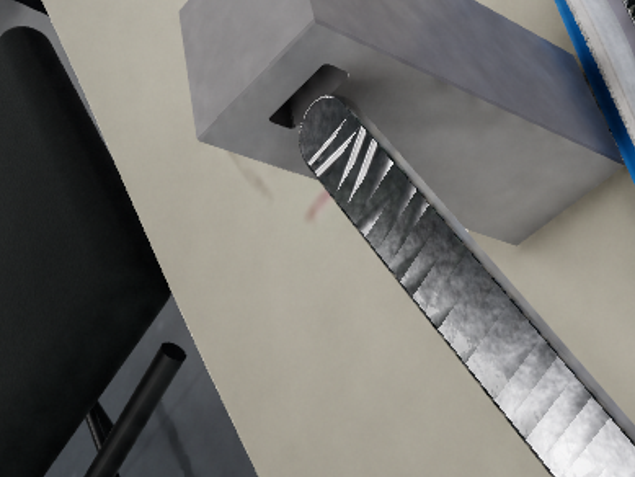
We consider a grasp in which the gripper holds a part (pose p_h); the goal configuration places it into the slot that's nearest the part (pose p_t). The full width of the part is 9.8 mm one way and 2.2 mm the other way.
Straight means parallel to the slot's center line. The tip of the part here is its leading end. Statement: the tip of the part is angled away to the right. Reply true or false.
false
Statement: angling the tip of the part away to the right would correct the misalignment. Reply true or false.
true
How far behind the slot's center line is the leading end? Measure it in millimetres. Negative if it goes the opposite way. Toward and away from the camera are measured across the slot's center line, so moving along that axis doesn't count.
0.1
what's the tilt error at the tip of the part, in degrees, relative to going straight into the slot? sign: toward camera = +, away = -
-7°
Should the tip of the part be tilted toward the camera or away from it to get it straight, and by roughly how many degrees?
Toward the camera, 7°
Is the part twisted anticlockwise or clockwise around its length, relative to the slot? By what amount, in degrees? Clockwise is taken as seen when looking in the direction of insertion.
anticlockwise, 2 degrees
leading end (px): [311, 111]
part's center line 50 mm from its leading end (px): [560, 411]
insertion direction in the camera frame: [-0.25, -0.75, 0.61]
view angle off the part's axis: 47 degrees
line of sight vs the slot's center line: 49 degrees
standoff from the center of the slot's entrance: 2.2 mm
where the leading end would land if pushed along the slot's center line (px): [308, 98]
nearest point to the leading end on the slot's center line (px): [312, 110]
